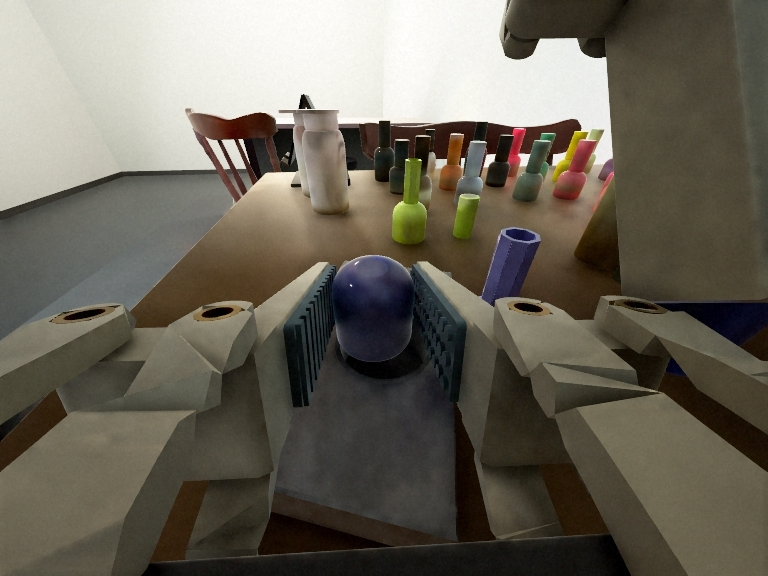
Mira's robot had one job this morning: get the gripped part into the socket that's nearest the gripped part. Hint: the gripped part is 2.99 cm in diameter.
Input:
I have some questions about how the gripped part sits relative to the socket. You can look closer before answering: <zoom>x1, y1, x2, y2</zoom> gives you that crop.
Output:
<zoom>280, 230, 500, 450</zoom>
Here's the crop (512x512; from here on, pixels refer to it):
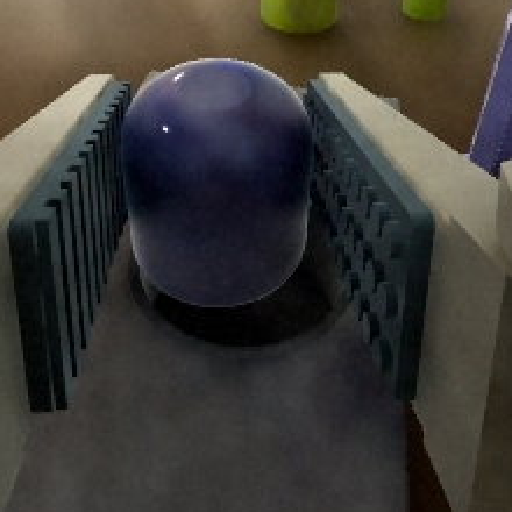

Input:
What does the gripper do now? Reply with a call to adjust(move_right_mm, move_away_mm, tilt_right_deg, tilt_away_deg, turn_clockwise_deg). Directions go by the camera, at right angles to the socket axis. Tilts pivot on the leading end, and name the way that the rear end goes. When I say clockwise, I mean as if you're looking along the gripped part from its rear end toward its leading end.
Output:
adjust(4.1, -3.3, 0, 4, 0)

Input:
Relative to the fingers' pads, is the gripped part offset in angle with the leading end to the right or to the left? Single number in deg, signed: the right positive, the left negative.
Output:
0.9

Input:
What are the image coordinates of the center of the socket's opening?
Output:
(243, 255)

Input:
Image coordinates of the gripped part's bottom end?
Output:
(219, 238)

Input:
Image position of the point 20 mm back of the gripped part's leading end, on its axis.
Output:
(217, 153)

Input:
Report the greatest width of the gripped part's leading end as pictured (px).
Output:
169

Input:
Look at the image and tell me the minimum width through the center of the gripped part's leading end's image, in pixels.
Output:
132

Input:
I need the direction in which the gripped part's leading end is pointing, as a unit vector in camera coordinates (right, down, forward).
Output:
[-0.01, 0.76, 0.65]

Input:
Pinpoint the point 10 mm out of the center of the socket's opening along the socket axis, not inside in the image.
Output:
(244, 213)

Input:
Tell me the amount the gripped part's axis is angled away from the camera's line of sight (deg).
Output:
39.6

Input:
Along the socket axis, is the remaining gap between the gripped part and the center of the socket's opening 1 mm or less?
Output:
Yes

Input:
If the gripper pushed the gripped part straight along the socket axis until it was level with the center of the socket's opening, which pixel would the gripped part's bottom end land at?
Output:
(219, 242)
